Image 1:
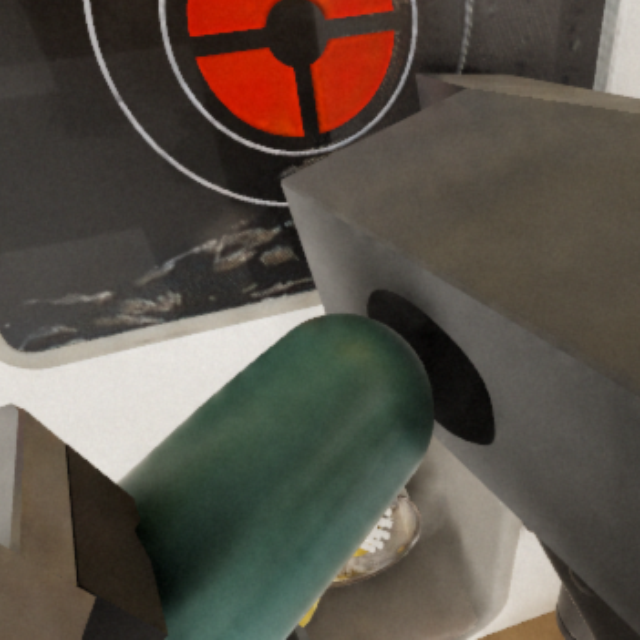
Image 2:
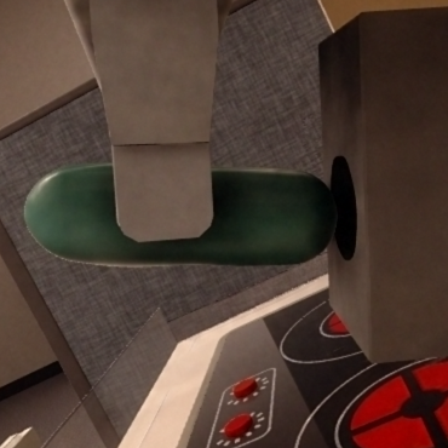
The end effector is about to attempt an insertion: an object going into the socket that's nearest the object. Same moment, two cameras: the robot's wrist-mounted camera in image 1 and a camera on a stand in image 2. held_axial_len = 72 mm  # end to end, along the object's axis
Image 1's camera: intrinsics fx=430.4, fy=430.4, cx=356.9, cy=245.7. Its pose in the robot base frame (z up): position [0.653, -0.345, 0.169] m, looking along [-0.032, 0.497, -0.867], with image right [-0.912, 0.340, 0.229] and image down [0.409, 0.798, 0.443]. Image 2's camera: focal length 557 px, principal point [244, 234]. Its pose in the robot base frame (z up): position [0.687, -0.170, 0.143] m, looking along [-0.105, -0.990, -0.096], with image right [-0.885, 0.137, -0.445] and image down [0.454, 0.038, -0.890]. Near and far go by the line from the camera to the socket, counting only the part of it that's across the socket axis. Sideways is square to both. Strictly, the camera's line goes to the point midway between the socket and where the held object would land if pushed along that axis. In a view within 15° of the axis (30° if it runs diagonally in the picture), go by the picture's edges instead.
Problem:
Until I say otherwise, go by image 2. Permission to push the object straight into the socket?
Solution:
Not yet. Swing the object's rear end 5° toward the bottom of the picture and 6° further from the camera, pivoting on its leading end. Move the object 2.4 mm toward the top of the picture and 4.3 mm nearer to the camera. Then slide it straight in.
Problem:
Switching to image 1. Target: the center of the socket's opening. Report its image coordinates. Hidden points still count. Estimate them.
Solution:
[425, 368]
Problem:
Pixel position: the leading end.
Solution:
[401, 343]
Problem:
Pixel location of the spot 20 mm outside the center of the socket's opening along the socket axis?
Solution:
[307, 465]
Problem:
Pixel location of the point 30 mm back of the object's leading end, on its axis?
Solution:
[224, 528]
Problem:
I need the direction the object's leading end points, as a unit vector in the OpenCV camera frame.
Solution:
[0.69, -0.59, 0.41]
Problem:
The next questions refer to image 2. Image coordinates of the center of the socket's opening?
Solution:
[342, 206]
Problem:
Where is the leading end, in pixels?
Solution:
[334, 217]
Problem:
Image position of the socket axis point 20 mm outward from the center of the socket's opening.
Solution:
[258, 213]
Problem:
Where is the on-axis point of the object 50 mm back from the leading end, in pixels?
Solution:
[126, 214]
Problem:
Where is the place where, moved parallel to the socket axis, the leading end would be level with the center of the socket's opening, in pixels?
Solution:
[339, 216]
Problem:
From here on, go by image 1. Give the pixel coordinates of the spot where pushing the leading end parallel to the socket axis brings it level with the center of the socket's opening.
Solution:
[407, 339]
